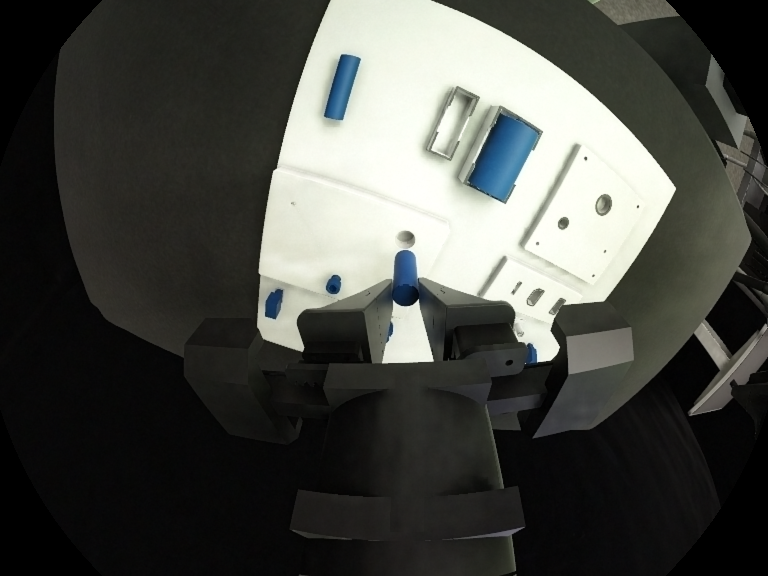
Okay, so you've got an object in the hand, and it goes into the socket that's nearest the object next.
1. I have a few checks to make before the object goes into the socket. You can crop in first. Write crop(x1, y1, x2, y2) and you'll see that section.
crop(330, 210, 460, 340)
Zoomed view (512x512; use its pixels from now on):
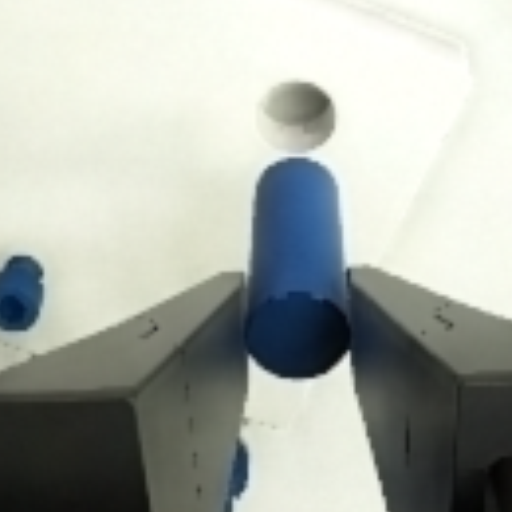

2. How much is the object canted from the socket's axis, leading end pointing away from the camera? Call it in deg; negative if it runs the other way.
4

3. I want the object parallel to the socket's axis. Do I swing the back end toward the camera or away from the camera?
Away

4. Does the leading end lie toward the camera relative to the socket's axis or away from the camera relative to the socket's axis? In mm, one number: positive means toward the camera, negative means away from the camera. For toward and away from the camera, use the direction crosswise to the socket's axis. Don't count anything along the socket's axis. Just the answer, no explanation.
-3.8

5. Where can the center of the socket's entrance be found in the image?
(295, 118)

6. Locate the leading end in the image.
(296, 194)

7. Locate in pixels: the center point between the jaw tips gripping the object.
(298, 289)

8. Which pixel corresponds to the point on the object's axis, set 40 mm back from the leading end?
(297, 306)

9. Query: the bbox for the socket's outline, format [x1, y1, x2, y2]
[254, 81, 336, 153]

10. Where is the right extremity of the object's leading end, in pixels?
(339, 193)

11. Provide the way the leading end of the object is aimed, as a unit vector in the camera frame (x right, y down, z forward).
[0.06, -0.53, 0.85]

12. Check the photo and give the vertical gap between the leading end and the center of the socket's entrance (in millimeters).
25.4 mm

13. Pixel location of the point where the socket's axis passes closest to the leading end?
(298, 176)

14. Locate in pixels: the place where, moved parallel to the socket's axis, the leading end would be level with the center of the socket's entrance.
(294, 134)
